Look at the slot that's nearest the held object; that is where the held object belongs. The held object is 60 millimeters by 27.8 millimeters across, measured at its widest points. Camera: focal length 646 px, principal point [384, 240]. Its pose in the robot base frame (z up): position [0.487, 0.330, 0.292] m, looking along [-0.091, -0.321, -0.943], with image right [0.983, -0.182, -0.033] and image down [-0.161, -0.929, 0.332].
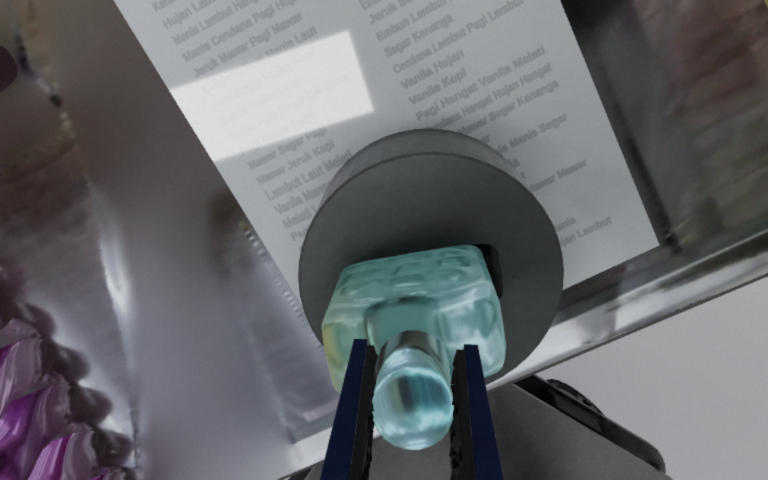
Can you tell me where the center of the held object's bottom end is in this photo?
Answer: [414, 283]
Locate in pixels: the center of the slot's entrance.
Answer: [429, 283]
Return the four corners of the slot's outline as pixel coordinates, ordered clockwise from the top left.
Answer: [353, 263], [496, 240], [505, 302], [366, 323]
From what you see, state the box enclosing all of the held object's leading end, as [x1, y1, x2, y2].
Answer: [339, 241, 489, 324]
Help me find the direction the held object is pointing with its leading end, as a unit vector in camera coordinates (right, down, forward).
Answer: [0.05, -0.25, 0.97]
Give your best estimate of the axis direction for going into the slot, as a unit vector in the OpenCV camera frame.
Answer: [0.03, -0.33, 0.94]
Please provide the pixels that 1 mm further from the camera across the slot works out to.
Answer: 2.2
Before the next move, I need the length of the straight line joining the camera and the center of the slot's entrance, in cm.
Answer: 27.6 cm
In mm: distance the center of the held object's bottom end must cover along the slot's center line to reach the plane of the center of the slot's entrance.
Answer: 3 mm
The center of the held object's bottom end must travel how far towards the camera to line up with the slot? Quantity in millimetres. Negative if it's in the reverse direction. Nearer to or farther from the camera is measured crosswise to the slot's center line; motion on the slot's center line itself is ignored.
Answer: -1
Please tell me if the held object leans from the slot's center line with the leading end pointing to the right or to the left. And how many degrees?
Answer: Right, 1°
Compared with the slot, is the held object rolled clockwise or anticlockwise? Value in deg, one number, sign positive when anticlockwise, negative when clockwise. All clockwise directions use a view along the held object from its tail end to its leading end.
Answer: 0
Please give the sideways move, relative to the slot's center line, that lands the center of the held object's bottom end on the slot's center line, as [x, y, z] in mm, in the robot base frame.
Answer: [6.4, -2.1, 0.0]
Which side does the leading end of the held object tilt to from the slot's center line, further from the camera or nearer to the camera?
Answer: Further
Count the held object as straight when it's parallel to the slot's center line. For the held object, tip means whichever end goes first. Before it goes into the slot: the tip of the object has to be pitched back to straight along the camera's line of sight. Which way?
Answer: Toward the lens
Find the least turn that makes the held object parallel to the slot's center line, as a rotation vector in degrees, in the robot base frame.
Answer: [5, 0, 0]
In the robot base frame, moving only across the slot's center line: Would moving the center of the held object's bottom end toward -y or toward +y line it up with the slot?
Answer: -y
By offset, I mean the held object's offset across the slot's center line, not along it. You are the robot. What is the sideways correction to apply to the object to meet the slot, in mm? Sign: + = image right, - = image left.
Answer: +7 mm
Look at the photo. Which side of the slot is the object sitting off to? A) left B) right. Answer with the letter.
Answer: A
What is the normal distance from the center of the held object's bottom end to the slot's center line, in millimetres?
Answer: 7 mm
